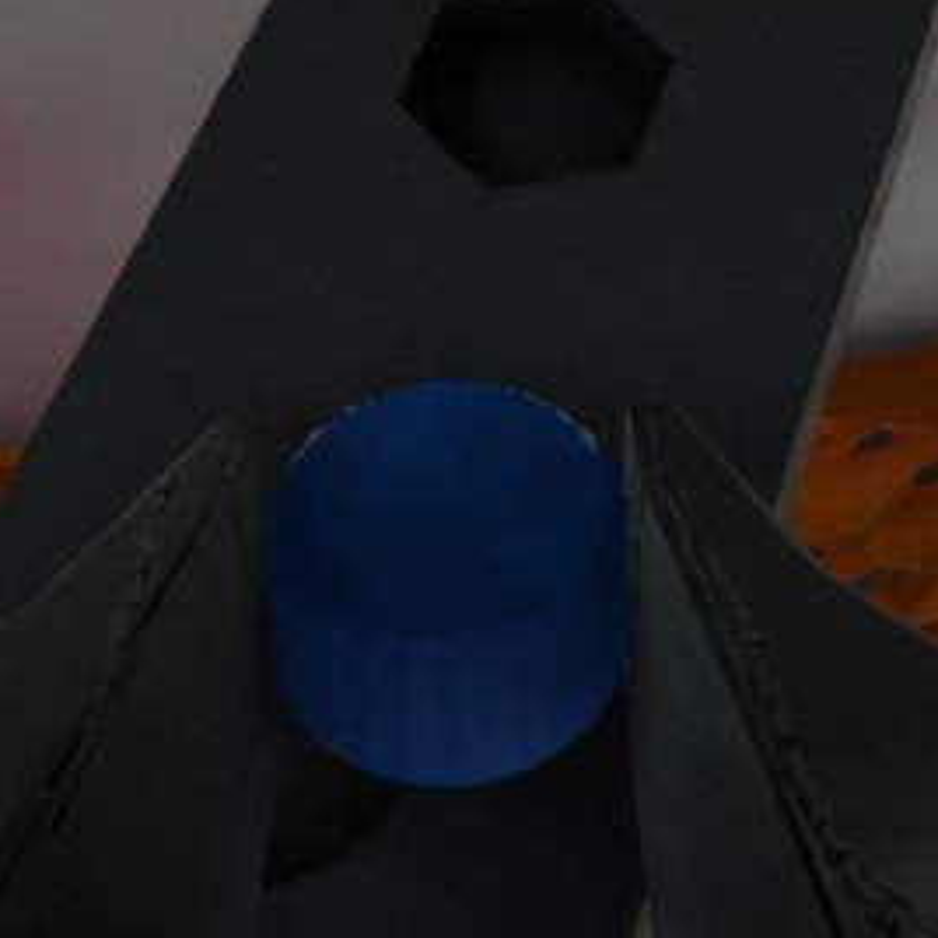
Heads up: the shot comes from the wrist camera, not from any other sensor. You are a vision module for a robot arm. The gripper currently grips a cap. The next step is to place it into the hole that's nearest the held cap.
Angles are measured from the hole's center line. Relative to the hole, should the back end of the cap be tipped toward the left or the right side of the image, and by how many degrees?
Toward the left side, 2 degrees
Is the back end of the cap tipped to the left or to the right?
right
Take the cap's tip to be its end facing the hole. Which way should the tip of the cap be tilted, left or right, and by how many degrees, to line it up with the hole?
Right, 2 degrees
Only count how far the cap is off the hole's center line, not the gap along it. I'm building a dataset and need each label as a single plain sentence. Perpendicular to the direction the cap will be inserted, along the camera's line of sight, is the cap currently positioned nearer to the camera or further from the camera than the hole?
It is positioned nearer to the camera.
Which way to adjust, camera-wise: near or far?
Far.
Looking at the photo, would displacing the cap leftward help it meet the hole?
Yes
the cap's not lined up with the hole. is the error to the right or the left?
to the right
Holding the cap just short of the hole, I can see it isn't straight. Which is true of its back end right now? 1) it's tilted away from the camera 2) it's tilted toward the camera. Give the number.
1
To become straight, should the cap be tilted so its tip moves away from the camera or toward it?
It should be tilted so its tip moves away from the camera.
